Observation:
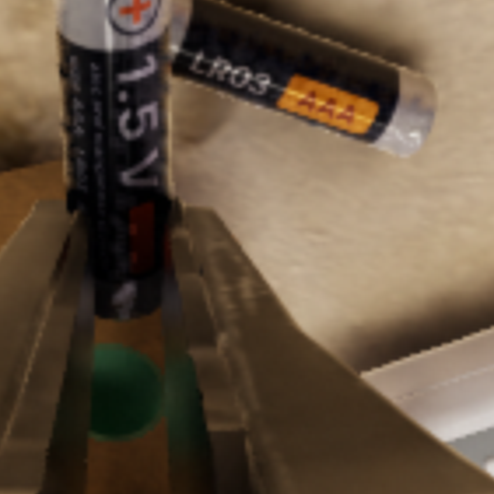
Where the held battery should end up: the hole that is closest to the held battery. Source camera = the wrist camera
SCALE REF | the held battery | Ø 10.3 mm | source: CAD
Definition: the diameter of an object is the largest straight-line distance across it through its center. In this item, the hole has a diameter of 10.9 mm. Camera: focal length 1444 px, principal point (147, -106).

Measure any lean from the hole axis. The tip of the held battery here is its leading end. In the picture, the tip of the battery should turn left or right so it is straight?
left
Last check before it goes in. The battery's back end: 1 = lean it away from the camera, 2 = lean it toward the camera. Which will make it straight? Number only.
2
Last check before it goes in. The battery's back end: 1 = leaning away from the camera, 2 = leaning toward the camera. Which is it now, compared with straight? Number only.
1
